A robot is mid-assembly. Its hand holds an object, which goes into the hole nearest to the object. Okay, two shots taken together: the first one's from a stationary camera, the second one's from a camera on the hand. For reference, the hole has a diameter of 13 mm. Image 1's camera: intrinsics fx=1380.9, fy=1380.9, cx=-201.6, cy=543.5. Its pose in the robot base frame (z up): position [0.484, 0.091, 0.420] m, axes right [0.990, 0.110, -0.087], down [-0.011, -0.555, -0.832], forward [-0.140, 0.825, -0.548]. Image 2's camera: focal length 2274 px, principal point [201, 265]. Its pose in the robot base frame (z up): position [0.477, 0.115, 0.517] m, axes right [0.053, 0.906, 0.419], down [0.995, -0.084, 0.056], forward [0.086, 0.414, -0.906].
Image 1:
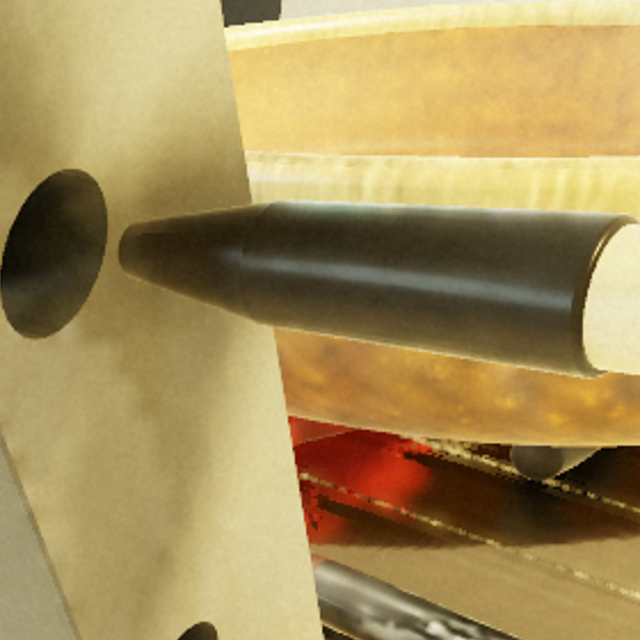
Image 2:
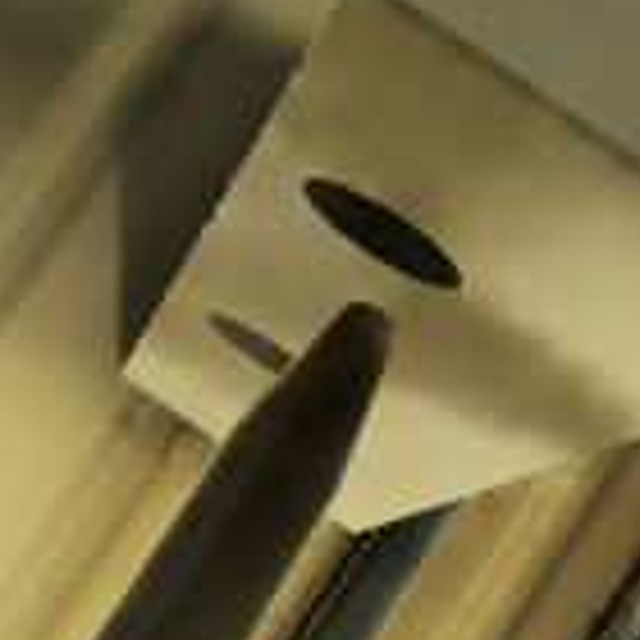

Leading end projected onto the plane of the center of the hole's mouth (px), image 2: [413, 256]
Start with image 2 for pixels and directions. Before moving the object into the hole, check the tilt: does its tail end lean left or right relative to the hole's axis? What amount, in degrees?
1° right
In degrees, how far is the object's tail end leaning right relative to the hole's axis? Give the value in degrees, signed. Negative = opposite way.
+1
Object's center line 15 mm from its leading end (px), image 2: [264, 492]
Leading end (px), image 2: [374, 316]
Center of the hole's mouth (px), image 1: [55, 255]
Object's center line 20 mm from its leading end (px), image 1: [384, 274]
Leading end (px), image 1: [132, 249]
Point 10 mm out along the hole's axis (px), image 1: [167, 286]
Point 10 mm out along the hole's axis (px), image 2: [303, 352]
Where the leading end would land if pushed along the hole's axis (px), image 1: [77, 234]
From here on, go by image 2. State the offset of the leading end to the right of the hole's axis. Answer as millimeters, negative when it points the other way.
+2.7
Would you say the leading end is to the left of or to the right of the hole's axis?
Right
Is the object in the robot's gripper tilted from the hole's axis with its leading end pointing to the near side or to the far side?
Far side
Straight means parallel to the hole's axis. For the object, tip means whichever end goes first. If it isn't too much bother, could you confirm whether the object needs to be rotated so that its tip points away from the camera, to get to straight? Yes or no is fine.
No
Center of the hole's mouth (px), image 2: [381, 234]
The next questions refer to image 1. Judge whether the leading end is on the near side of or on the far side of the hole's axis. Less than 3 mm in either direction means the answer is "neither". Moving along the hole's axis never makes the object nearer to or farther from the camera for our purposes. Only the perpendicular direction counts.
neither
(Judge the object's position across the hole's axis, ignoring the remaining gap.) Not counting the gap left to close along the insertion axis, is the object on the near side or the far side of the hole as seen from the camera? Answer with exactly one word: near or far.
far
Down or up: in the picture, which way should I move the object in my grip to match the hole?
down
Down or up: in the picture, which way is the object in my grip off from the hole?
up
